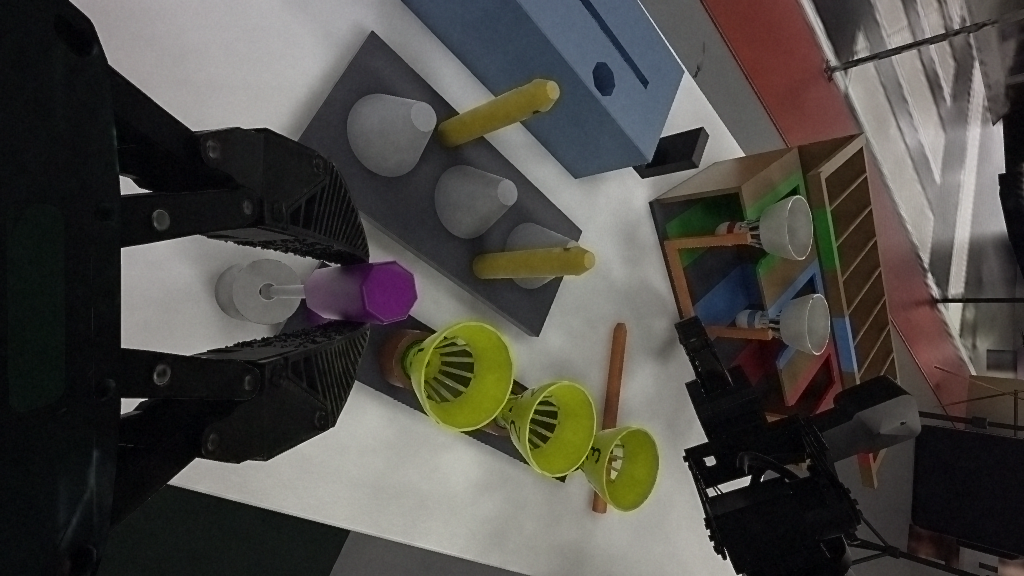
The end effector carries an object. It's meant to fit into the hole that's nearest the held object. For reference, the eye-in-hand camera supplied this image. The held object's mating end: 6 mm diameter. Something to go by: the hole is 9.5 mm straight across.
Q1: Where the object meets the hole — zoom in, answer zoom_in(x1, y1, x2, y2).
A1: zoom_in(220, 250, 320, 350)
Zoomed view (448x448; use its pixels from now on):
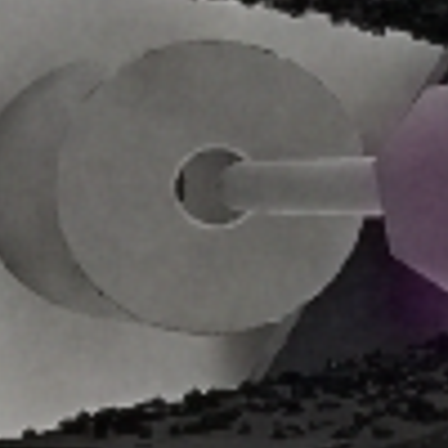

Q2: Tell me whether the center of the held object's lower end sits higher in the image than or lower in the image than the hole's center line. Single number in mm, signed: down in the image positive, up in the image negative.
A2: -0.1
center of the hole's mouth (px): [217, 187]
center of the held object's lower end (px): [240, 186]
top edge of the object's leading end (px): [240, 161]
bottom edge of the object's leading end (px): [240, 211]
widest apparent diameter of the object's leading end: 53 px
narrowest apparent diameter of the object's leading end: 50 px
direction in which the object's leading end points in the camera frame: [-0.63, 0.00, 0.78]

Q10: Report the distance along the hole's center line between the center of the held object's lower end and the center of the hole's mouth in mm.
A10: Hard to tell when looking along the axis: probably 0 to 24 mm. A side view would help.
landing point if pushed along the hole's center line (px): [203, 186]
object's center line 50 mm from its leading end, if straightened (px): [379, 187]
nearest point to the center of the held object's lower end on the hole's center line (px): [254, 187]
